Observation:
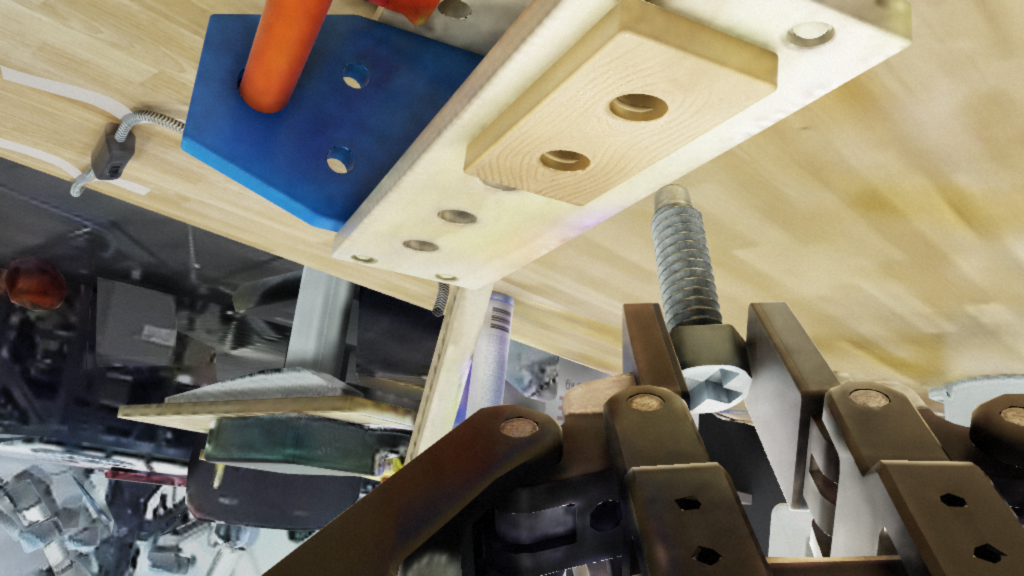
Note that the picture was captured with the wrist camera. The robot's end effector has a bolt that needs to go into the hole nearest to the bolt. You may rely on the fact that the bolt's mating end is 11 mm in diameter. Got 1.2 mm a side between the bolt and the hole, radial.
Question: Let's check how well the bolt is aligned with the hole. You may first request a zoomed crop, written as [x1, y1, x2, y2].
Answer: [490, 70, 870, 450]
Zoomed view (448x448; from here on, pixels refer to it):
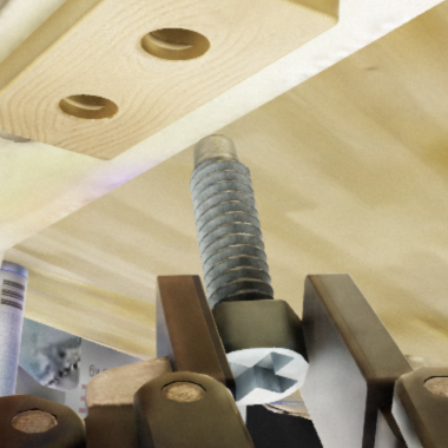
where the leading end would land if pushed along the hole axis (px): (220, 50)

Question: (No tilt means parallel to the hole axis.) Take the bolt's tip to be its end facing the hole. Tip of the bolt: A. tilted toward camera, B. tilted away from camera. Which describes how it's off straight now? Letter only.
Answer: B

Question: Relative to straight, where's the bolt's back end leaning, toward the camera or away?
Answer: It's leaning toward the camera.
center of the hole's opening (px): (175, 45)
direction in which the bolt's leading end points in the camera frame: [-0.02, -0.80, 0.61]

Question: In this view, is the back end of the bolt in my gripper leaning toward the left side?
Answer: No
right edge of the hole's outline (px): (210, 46)
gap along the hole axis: 20.8 mm
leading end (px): (214, 147)
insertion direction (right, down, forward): [0.11, -0.95, 0.28]
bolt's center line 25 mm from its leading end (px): (232, 251)
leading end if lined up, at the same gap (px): (167, 143)
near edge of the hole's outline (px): (175, 28)

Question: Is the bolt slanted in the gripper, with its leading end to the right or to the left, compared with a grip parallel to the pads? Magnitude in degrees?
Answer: 1 degree left
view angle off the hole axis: 62 degrees
